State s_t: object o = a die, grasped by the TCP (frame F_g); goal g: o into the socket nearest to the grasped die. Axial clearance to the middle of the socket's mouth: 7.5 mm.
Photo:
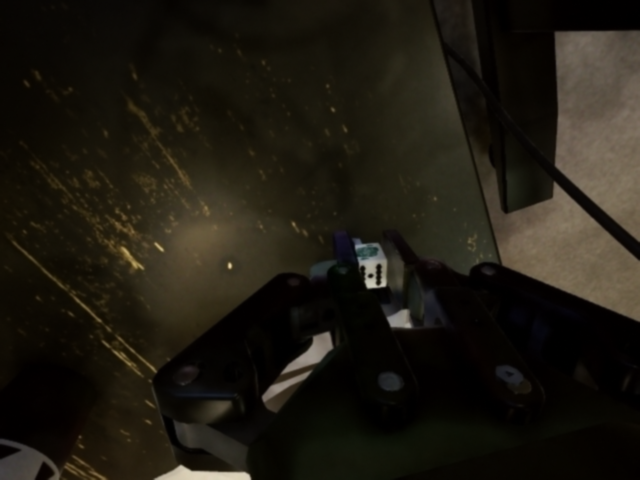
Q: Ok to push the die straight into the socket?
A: No. Twist the die 4° clockwise, as seen from its rear end. Then slide it straight in.

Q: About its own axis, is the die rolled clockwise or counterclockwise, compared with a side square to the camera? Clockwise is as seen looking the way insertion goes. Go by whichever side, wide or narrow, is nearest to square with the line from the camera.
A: counterclockwise

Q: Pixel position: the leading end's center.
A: (366, 279)

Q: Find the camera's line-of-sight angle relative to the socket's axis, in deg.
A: 52°

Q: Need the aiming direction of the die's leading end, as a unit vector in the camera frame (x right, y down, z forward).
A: [0.05, 0.86, 0.51]

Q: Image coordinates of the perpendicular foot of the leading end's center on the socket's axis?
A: (367, 279)

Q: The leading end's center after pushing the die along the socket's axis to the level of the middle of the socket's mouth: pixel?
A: (366, 291)

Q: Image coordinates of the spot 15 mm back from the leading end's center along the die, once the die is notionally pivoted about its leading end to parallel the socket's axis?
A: (368, 253)
